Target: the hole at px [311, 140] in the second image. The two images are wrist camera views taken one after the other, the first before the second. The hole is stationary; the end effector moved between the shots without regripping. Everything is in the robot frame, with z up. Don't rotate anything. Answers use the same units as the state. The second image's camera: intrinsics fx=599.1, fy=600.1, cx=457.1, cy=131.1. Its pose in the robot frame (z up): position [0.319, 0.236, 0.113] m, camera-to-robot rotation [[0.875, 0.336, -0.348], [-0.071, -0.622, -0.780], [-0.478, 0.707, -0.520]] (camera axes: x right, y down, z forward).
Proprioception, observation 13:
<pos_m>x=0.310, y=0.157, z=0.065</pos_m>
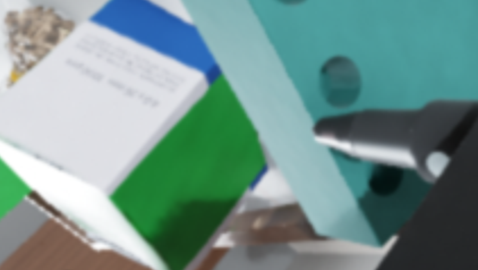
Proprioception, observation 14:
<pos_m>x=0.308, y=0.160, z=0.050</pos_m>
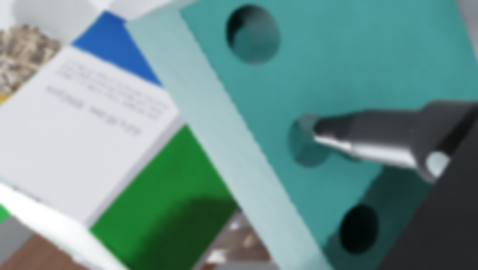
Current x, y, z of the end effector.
x=0.308, y=0.160, z=0.050
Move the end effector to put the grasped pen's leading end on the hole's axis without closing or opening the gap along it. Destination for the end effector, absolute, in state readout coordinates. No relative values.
x=0.309, y=0.159, z=0.052
